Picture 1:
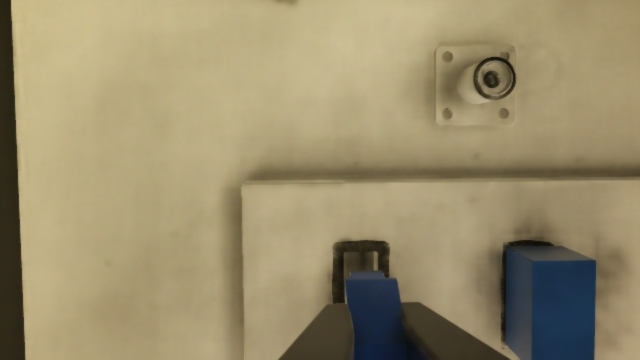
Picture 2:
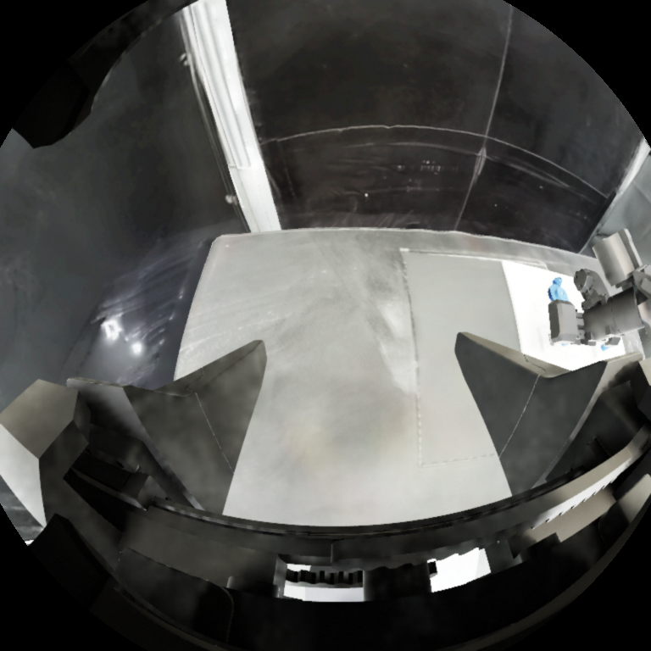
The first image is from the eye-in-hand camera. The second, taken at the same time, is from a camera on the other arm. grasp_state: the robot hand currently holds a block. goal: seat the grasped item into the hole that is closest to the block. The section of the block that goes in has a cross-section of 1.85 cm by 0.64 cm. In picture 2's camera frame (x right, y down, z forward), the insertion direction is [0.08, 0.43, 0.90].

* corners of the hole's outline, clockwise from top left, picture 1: (343, 251), (378, 251), (379, 341), (343, 342)
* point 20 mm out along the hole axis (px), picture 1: (369, 325)
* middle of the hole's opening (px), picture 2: (551, 339)
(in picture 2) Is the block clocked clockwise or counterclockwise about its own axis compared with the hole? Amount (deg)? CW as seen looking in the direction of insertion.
0°
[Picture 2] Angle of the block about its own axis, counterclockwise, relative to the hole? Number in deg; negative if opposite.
0
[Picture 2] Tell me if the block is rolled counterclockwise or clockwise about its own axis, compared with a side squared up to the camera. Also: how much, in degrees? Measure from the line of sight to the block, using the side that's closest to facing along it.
Can't tell exactly from this view: probably between 41° clockwise and 0°. I'd look again from closer, or from another side.
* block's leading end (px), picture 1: (366, 315)
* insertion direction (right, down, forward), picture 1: [-0.01, -0.06, 1.00]
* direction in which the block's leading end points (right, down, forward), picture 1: [-0.01, -0.13, 0.99]
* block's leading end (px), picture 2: (553, 339)
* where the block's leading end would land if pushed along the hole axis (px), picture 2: (551, 340)
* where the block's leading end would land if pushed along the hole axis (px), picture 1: (363, 305)
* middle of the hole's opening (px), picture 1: (361, 296)
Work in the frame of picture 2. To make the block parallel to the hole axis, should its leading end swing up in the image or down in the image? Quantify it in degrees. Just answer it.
3° down
